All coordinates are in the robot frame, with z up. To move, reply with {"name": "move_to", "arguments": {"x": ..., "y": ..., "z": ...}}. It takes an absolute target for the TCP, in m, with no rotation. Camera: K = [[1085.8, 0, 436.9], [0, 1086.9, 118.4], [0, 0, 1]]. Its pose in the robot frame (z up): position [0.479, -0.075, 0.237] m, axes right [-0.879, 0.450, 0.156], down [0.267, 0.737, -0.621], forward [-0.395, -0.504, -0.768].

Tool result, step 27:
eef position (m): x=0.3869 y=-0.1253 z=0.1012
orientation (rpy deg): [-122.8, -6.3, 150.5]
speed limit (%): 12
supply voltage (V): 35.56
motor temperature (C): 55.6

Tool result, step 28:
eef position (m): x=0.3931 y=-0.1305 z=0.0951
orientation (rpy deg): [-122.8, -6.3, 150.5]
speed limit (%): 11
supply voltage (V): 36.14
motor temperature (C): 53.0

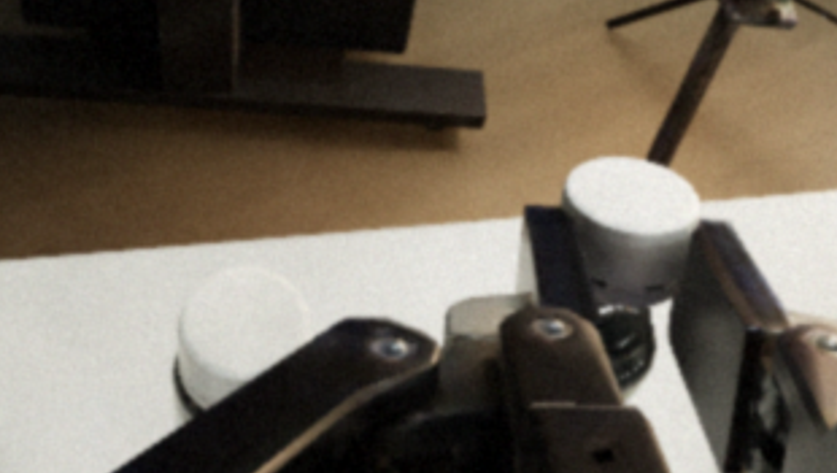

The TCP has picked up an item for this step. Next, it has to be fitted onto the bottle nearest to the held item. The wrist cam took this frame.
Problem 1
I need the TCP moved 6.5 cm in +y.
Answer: {"name": "move_to", "arguments": {"x": 0.3931, "y": -0.0655, "z": 0.0951}}

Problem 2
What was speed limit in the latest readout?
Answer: 11%

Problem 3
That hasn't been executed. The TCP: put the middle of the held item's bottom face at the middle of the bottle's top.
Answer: {"name": "move_to", "arguments": {"x": 0.3854, "y": -0.1326, "z": 0.0709}}

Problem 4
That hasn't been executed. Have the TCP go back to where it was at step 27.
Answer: {"name": "move_to", "arguments": {"x": 0.3869, "y": -0.1253, "z": 0.1012}}
